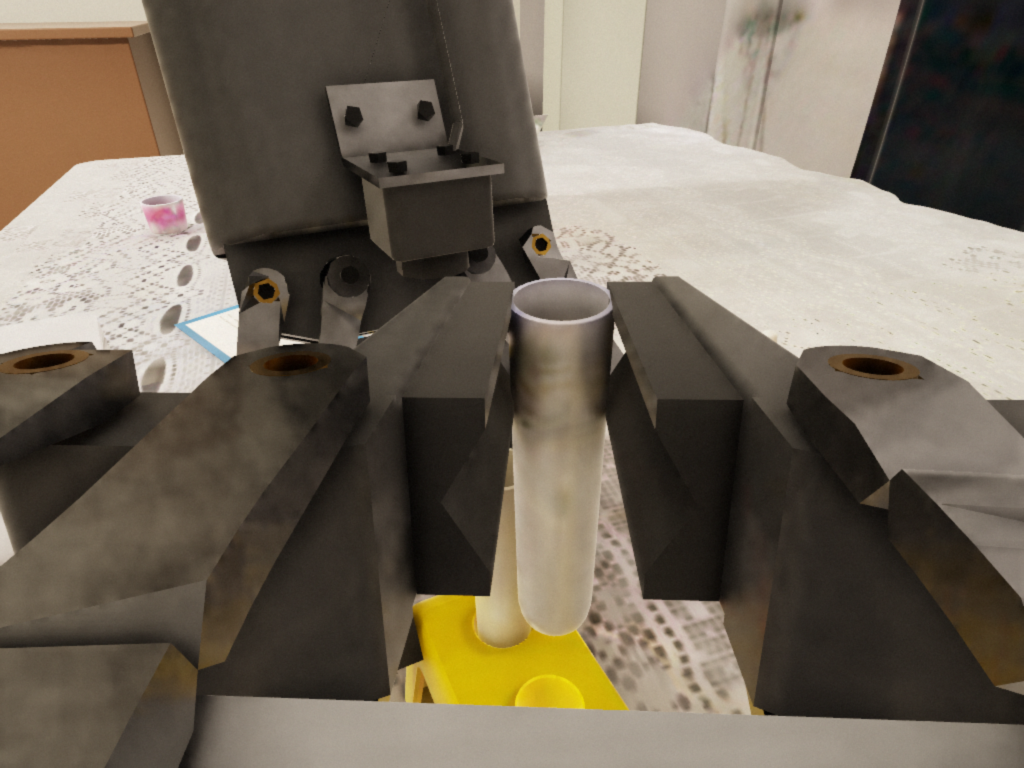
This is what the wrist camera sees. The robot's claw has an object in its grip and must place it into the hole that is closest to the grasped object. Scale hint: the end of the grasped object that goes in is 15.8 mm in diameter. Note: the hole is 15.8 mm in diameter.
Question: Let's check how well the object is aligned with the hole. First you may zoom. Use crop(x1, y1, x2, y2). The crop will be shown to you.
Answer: crop(270, 248, 790, 768)
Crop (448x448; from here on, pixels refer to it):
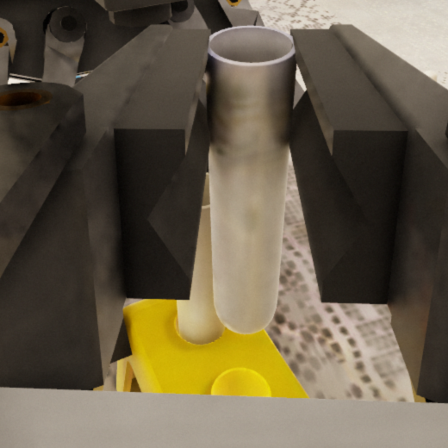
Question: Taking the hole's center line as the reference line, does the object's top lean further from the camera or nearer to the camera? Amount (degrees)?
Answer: 1° nearer
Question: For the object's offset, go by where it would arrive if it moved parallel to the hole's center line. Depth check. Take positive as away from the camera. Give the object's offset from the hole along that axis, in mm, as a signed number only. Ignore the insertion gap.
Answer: +2
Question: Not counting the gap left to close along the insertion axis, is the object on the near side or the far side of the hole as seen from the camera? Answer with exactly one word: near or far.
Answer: far
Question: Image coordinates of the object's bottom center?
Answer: (244, 315)
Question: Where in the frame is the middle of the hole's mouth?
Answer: (241, 394)
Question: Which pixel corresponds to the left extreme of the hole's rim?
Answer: (212, 392)
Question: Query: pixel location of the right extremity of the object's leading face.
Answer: (271, 317)
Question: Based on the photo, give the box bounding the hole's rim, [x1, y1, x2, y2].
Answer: [213, 369, 269, 423]
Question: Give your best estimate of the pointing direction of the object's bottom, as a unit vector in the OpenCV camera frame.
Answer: [0.02, 0.84, 0.54]
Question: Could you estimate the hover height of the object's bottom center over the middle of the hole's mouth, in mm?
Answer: 31
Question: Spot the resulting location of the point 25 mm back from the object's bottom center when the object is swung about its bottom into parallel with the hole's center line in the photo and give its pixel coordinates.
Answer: (248, 243)
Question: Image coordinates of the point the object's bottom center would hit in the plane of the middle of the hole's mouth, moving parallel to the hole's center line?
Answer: (241, 387)
